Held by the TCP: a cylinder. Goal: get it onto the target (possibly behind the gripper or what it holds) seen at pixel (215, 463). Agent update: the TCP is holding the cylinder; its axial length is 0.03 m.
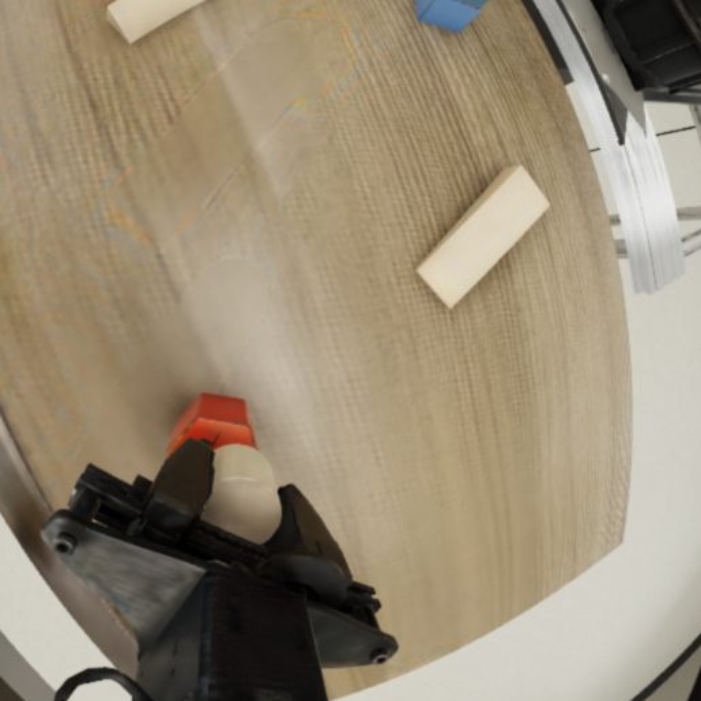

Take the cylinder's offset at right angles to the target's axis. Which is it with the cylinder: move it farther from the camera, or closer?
Move it closer to the camera, 2.0 mm.
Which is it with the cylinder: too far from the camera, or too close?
Too far from the camera, 2.0 mm.
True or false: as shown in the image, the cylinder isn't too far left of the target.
True
